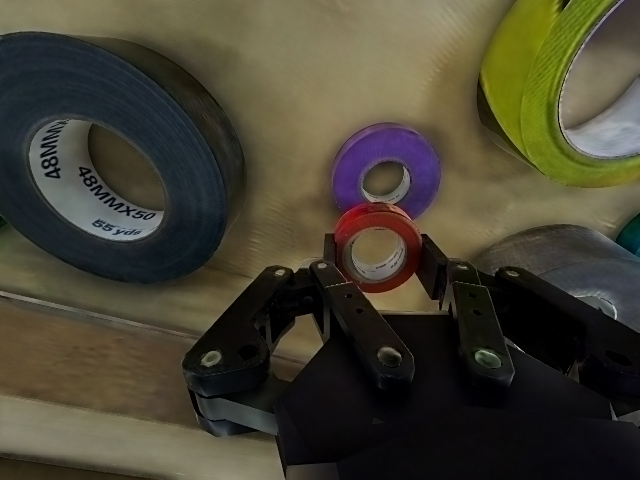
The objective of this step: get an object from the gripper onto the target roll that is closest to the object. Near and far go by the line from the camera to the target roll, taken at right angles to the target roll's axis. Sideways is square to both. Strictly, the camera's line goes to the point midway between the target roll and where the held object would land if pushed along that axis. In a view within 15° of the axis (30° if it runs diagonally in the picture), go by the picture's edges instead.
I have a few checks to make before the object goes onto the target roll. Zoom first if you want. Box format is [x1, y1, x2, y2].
[250, 100, 500, 350]
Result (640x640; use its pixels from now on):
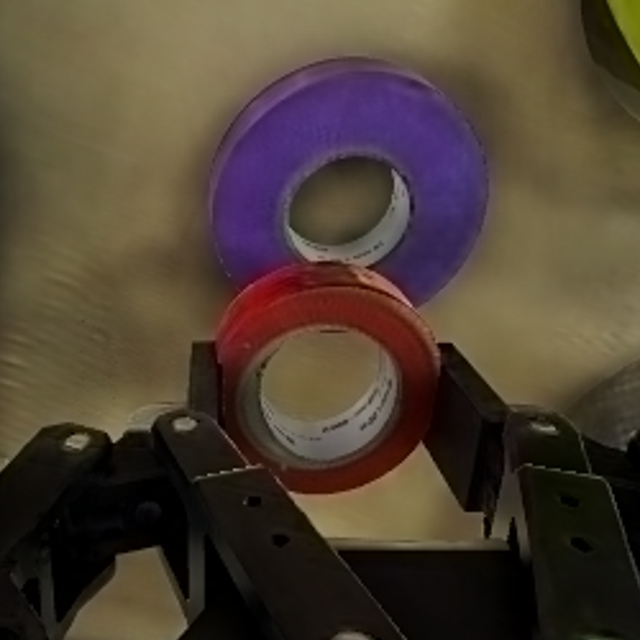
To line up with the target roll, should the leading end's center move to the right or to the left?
right
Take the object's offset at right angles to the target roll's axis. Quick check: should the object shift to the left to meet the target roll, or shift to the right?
It should shift to the right.
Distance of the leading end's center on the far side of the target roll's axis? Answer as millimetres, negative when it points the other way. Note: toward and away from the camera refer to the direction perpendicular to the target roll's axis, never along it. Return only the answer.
15.6
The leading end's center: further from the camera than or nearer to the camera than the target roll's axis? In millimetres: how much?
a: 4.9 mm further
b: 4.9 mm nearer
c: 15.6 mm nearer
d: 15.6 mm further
d
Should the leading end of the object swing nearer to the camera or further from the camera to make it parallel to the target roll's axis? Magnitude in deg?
nearer, 7 degrees
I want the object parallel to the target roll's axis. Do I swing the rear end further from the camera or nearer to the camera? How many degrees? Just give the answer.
further, 7 degrees
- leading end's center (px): x=315, y=364
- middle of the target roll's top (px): x=349, y=217
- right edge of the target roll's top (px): x=491, y=167
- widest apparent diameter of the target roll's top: 287 px
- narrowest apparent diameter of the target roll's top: 249 px
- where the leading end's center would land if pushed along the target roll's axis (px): x=297, y=288
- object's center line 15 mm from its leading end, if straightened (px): x=323, y=401
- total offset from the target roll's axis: 24.9 mm
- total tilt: 8 degrees
